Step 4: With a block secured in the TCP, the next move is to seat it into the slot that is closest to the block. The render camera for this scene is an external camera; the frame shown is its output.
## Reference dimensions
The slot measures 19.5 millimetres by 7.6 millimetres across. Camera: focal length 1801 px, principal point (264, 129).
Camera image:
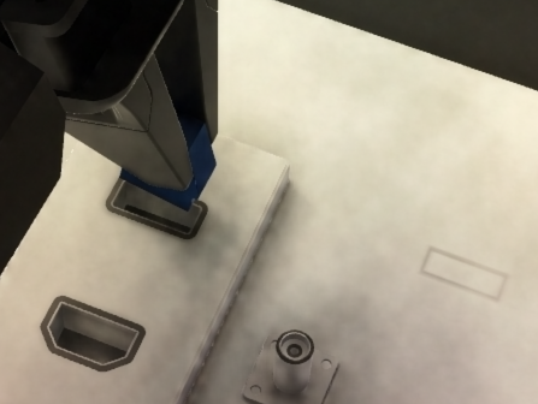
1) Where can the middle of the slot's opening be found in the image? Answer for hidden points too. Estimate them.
(156, 206)

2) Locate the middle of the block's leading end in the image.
(159, 184)

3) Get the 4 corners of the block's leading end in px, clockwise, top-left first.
(131, 156), (200, 190), (188, 212), (119, 177)

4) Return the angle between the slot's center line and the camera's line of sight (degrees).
31

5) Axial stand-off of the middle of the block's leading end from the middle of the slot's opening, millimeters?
5.2 mm

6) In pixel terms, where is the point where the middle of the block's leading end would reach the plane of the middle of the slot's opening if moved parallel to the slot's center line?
(159, 195)

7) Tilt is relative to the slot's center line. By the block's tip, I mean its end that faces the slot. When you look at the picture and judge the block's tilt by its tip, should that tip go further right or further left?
The tip should go further right.

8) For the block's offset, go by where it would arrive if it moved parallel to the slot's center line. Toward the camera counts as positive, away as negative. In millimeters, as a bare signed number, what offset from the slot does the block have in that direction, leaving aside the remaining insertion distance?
-3.0

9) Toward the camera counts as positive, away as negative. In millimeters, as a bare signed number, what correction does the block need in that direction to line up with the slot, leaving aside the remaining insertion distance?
3.0

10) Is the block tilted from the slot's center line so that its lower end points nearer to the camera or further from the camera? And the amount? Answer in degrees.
3° further

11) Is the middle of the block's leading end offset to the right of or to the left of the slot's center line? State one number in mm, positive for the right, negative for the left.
0.7

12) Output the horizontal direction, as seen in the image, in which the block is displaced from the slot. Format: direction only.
right
